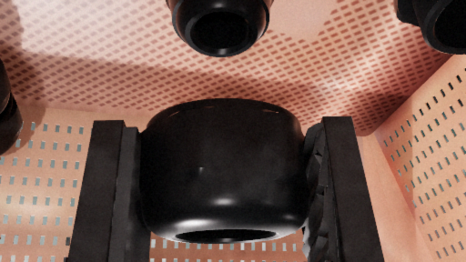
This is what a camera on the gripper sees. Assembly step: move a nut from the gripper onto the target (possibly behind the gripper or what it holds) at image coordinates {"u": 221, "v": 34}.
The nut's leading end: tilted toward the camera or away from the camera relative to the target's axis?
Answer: Toward
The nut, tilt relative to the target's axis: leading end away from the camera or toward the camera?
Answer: Toward
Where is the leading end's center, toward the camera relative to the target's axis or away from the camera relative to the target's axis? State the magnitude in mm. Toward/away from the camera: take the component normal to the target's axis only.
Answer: Away, 3.5 mm
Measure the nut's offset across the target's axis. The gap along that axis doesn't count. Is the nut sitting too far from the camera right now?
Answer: Yes
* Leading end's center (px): (223,129)
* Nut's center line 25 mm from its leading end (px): (225,230)
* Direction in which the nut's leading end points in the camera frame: [-0.03, -0.94, 0.35]
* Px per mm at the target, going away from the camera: 2.5
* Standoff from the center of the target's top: 28.1 mm
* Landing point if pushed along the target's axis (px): (220,42)
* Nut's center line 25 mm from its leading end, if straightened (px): (227,226)
